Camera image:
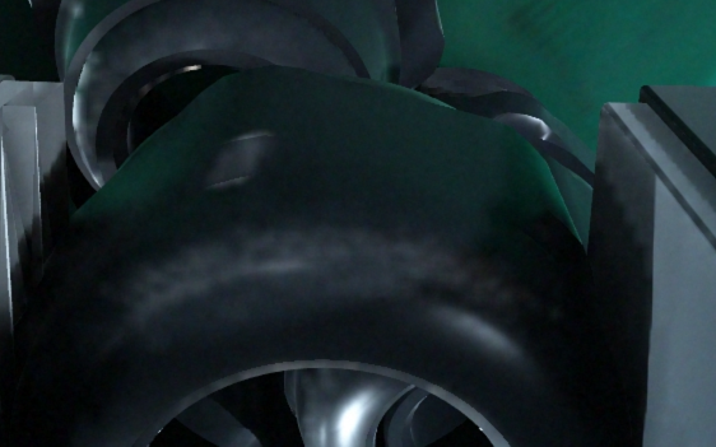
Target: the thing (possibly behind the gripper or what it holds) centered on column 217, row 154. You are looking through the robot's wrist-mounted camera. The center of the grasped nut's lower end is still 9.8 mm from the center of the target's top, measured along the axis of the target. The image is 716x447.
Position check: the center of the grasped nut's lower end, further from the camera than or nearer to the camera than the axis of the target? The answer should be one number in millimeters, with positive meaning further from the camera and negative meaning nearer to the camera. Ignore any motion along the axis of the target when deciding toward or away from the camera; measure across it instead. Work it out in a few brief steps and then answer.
Leading end at (322,297), target at (217,154)
Gap along the axis ≈ 9.8 mm
Pushed straight on, it lands at (321,220)
Its miss has a component of 60.2 px further from the camera
Scale that way ≈ 9.46 px/mm
Offset = 60.2 / 9.46 = 6.4 mm
Final answer: 6.4

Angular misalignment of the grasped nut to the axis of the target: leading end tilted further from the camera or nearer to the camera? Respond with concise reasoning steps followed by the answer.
Leading end at (322,297)
10 mm back along its center line: (322,371)
If it were straight, that would be at (323,392)
The difference has a component of 18.7 px nearer to the camera
At about 9.89 px/mm, that's 18.7 / 9.89 = 1.9 mm
Its back end leans asin(1.9 / 10) = 11° that way, so its leading end points further from the camera
Final answer: further

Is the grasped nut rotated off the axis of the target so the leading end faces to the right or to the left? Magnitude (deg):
right, 1 degree

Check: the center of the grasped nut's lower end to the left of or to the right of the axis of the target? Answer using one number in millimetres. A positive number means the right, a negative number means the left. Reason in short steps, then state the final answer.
Leading end at (322,297), target at (217,154)
Gap along the axis ≈ 9.8 mm
Pushed straight on, it lands at (321,220)
Its miss has a component of 107.7 px to the right
Scale that way ≈ 11.83 px/mm
Offset = 107.7 / 11.83 = 9.1 mm
Final answer: 9.1

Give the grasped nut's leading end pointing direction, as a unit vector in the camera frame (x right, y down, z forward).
[-0.01, -0.40, 0.92]

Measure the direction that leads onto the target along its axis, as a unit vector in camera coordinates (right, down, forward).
[-0.02, -0.56, 0.83]
